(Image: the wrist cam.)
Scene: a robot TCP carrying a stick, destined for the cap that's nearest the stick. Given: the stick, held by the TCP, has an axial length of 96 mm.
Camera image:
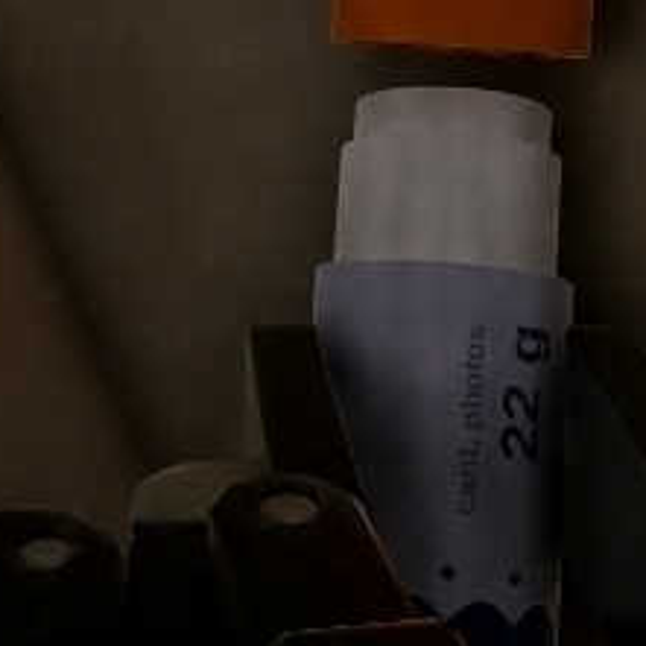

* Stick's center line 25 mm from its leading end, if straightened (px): [433, 340]
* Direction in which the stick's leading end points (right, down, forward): [0.09, -0.98, 0.19]
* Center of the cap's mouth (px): [457, 49]

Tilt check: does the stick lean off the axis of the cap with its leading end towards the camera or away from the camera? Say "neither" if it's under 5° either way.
Away

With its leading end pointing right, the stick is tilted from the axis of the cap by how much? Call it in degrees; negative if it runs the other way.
-1
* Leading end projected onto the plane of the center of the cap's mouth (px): [457, 49]
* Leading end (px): [452, 110]
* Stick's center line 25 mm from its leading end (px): [439, 342]
